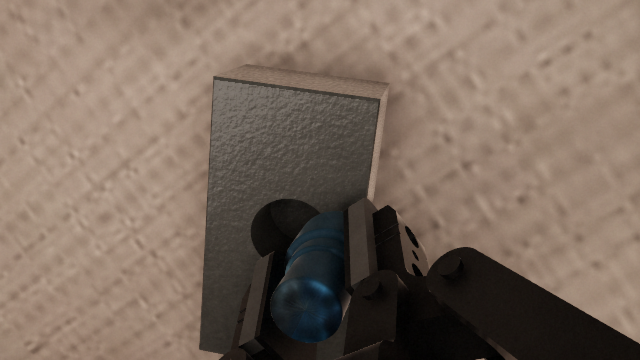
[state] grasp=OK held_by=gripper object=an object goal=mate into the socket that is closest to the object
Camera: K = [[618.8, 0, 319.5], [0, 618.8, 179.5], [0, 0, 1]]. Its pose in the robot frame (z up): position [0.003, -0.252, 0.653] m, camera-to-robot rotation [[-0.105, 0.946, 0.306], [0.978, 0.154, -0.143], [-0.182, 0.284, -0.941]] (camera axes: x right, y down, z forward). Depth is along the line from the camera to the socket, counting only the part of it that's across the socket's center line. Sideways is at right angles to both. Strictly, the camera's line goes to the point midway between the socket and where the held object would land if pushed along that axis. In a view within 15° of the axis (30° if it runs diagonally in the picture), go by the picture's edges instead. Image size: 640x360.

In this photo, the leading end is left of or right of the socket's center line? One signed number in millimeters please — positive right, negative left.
15
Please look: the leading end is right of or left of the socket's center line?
Right
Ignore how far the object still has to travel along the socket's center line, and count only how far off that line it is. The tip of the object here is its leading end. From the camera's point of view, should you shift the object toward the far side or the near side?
The far side
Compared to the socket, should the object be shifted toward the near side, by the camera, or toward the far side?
Toward the far side, 9 mm.
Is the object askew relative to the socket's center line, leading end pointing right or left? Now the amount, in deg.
Right, 1.2 degrees
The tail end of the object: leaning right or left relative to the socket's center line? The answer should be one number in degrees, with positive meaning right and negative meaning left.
-1.2
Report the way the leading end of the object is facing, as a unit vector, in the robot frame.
[0.02, 0.01, -1.00]
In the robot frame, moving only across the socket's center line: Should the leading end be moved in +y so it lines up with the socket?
No
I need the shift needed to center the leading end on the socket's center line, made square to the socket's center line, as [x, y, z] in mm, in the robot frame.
[3.7, -17.4, 0.0]
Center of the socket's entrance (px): [290, 235]
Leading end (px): [339, 247]
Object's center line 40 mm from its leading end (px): [311, 308]
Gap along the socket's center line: 11 mm
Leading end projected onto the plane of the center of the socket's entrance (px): [344, 233]
